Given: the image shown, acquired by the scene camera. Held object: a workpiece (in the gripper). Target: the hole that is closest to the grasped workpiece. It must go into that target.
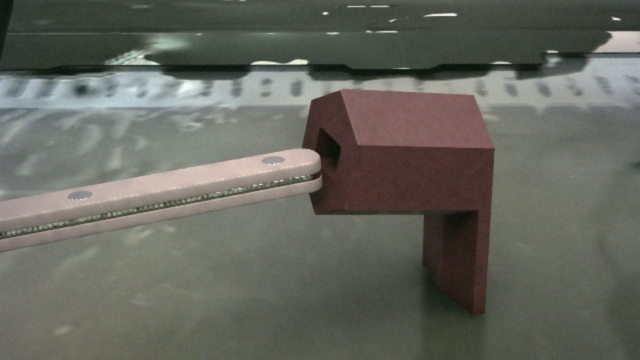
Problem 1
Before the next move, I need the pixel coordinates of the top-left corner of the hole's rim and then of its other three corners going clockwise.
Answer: (320, 125), (341, 146), (334, 181), (313, 159)
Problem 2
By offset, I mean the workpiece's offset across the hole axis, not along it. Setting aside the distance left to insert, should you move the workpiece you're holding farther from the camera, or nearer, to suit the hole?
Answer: Nearer
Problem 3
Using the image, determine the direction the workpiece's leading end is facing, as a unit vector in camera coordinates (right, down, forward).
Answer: [0.93, -0.17, 0.33]
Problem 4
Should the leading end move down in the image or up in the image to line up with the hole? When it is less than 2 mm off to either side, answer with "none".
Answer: up
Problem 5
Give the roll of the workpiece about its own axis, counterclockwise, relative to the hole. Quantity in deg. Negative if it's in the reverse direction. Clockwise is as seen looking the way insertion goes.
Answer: 7.4
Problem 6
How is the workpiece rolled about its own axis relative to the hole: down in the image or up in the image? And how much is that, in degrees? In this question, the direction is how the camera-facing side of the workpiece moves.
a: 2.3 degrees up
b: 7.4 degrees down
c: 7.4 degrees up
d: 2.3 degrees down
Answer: c
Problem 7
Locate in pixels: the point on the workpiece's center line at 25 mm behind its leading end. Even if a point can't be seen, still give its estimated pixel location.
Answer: (218, 185)
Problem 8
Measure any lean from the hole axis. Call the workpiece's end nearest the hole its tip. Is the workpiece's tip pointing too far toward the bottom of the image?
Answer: No
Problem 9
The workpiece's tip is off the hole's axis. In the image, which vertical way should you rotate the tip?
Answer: Down
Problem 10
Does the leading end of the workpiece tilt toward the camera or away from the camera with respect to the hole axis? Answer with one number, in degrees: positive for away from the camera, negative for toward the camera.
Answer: -5.6
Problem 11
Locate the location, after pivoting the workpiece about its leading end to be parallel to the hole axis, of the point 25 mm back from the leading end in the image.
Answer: (220, 165)
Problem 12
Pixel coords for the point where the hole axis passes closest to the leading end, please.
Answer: (322, 153)
